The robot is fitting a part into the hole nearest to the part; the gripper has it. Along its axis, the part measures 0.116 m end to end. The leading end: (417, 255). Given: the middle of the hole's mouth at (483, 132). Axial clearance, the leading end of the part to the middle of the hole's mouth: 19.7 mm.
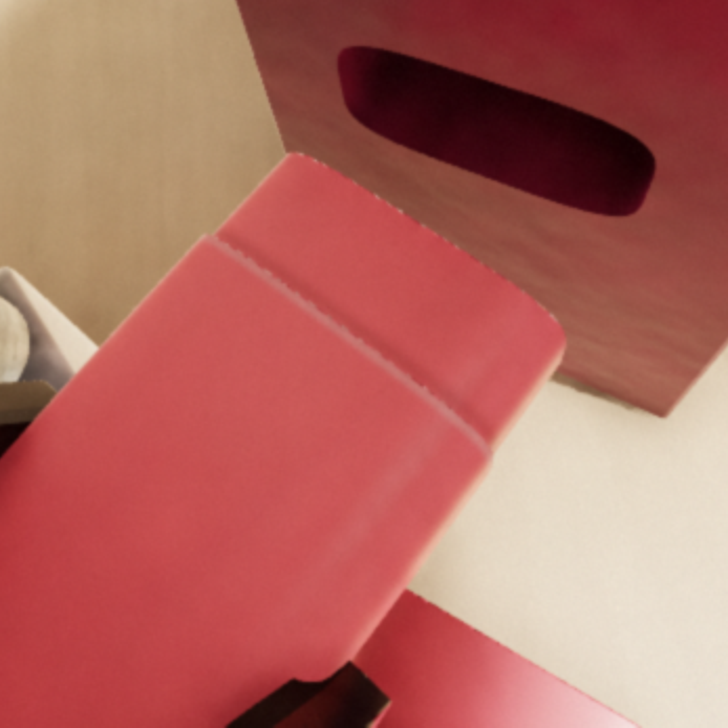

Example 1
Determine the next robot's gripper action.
Tilt the part's back end 11° right and 3° closer to the camera, pivoting on its leading end. Then push it straight in.
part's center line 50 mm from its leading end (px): (126, 607)
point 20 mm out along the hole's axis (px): (416, 257)
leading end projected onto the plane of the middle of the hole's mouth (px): (483, 131)
